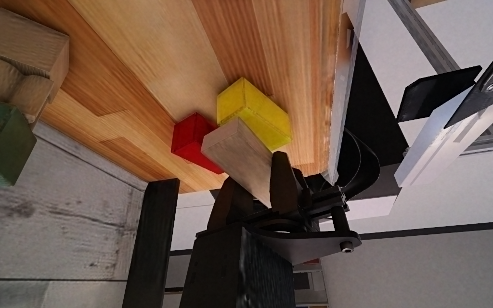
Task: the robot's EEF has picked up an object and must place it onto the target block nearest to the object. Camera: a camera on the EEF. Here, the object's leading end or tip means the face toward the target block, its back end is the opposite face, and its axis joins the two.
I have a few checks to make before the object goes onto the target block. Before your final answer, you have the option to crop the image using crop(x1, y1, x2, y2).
crop(170, 70, 340, 240)
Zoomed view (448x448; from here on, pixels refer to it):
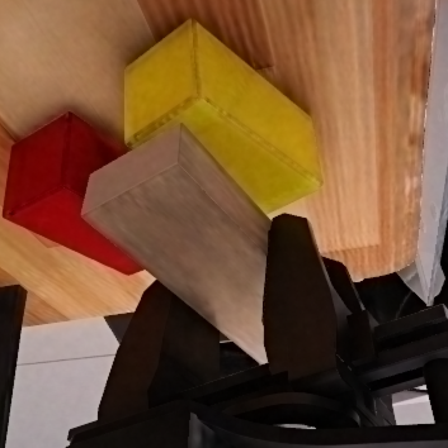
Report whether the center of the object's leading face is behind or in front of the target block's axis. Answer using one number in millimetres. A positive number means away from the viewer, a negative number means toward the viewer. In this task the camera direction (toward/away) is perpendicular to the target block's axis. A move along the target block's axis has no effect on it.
4.0
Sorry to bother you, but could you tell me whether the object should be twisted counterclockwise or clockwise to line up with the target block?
Counterclockwise
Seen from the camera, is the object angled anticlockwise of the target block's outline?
No
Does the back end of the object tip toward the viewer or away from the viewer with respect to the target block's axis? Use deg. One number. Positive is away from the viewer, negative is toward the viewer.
-14
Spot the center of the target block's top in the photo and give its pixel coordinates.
[231, 169]
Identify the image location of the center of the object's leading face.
[238, 251]
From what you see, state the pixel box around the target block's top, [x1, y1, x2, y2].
[121, 96, 326, 222]
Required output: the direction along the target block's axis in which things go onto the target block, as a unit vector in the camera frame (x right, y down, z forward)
[-0.04, -0.86, 0.50]
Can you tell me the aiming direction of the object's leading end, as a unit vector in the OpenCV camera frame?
[0.02, -0.72, 0.69]
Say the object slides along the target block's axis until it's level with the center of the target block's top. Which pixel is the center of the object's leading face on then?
[232, 177]
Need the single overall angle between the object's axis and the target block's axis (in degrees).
14
